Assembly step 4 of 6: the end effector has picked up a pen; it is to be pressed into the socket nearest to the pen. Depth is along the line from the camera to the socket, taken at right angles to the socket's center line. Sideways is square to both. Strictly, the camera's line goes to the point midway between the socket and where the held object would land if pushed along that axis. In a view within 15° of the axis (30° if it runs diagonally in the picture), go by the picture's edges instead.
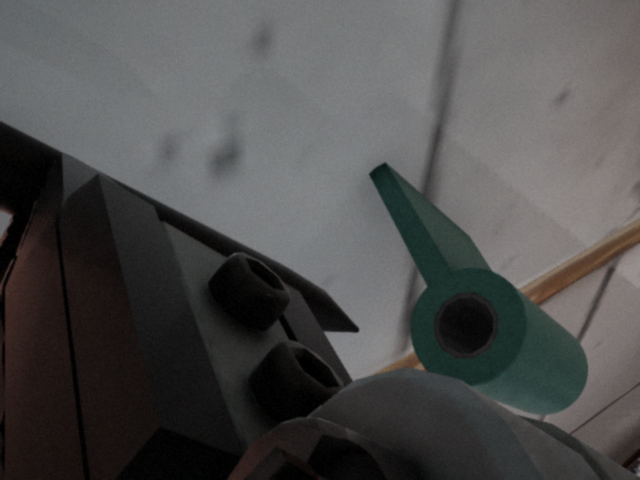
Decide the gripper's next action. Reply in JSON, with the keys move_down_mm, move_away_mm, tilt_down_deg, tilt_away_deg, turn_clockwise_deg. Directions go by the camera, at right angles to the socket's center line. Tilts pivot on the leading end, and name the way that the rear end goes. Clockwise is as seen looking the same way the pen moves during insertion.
{"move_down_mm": -10.1, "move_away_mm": -6.2, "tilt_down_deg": 1, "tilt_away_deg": -8, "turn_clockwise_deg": 0}

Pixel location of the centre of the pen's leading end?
(357, 330)

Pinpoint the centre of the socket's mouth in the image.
(465, 325)

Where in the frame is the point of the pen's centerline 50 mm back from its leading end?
(144, 231)

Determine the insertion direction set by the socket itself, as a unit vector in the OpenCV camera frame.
[0.50, 0.29, 0.82]

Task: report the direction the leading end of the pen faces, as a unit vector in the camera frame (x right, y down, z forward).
[0.60, 0.35, 0.72]

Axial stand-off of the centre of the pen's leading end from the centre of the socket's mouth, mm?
29.4 mm

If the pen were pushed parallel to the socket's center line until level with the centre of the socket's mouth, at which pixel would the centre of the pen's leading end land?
(420, 356)

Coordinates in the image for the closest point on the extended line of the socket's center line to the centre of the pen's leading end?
(409, 292)
